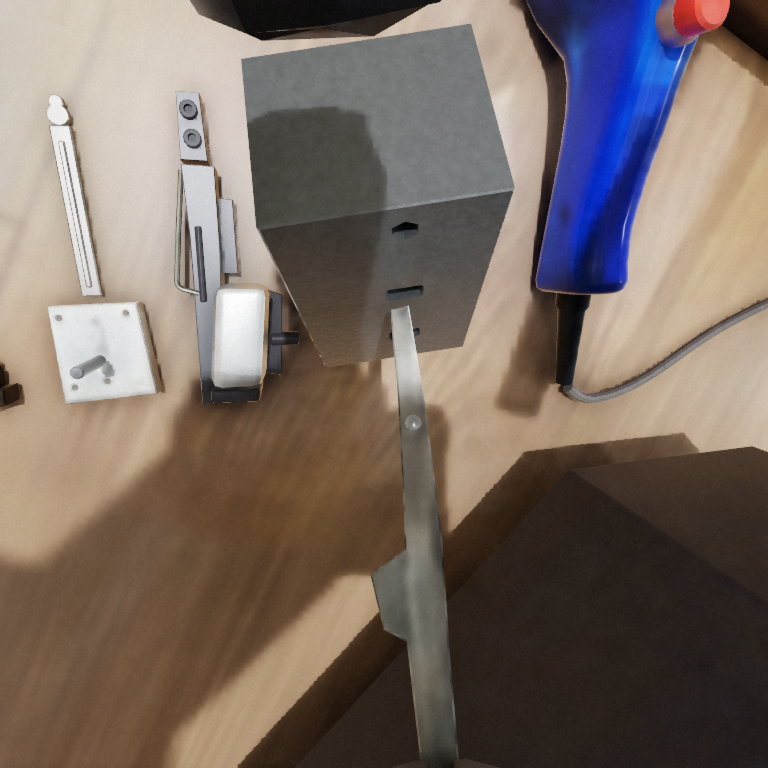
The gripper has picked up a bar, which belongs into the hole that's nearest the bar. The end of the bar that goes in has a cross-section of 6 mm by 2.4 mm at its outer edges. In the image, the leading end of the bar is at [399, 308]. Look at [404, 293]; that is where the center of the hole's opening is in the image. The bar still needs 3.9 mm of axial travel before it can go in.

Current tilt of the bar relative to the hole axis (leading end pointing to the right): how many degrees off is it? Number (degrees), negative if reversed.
4
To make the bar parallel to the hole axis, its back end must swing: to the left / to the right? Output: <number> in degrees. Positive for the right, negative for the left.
4
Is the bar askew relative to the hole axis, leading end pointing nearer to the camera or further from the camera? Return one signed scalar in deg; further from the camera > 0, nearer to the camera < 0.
8
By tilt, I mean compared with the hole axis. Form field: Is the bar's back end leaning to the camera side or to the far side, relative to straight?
The back end leans 8° to the camera side.
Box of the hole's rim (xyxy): [385, 284, 423, 301]
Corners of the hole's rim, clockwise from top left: [385, 290], [423, 284], [423, 295], [386, 301]
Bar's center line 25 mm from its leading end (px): [408, 395]
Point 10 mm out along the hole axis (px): [411, 327]
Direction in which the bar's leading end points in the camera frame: [-0.07, -0.91, 0.40]
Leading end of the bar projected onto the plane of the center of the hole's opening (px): [397, 295]
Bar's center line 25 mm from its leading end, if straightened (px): [415, 398]
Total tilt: 8°
